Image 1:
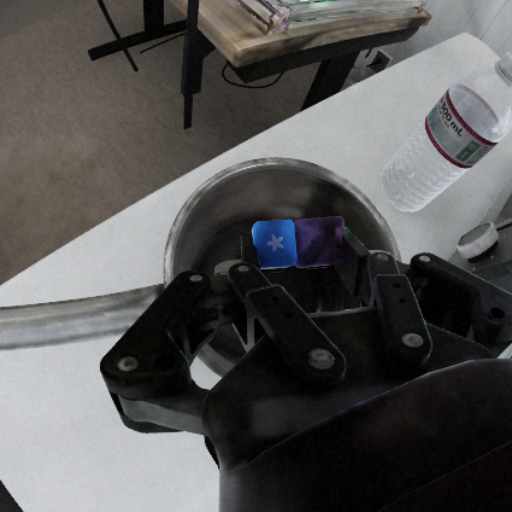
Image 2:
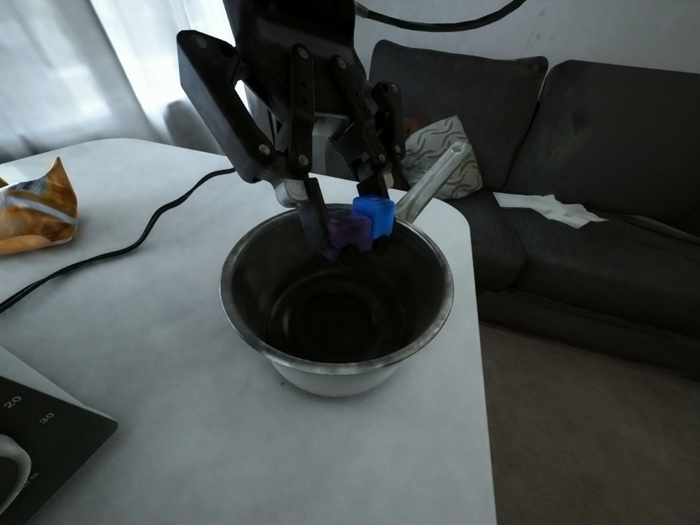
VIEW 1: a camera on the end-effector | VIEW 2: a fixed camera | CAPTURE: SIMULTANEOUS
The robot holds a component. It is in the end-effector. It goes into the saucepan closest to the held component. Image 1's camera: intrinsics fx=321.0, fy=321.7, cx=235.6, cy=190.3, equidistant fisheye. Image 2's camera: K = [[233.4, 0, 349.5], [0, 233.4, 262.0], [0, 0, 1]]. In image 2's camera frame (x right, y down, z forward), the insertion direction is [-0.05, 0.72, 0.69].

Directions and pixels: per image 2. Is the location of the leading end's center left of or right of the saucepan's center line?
right
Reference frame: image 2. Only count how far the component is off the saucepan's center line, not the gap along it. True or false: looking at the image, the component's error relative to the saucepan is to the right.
True
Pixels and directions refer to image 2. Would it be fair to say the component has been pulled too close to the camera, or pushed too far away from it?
pulled
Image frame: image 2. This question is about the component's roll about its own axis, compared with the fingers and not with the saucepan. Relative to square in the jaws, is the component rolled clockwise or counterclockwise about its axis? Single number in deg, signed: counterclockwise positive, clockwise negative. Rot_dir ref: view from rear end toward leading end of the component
1
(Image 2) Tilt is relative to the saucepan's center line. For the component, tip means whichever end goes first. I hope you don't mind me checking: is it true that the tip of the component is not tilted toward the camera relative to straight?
No
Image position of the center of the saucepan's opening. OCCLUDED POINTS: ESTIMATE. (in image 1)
(297, 266)
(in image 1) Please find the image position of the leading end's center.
(291, 248)
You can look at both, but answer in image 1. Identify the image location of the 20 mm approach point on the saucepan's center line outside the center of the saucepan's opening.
(309, 256)
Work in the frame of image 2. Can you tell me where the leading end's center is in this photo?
(355, 254)
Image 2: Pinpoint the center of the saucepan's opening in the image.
(340, 259)
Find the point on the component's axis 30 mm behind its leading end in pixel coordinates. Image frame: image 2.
(358, 210)
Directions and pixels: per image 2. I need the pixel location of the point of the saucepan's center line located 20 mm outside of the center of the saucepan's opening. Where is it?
(341, 236)
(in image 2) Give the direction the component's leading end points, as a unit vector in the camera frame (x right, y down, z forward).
[-0.05, 0.86, 0.50]
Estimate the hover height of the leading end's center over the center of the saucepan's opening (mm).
8.4 mm
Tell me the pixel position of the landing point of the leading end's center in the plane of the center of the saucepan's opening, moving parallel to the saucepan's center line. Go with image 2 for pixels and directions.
(354, 263)
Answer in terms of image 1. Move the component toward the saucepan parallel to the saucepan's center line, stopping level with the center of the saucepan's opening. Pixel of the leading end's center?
(286, 253)
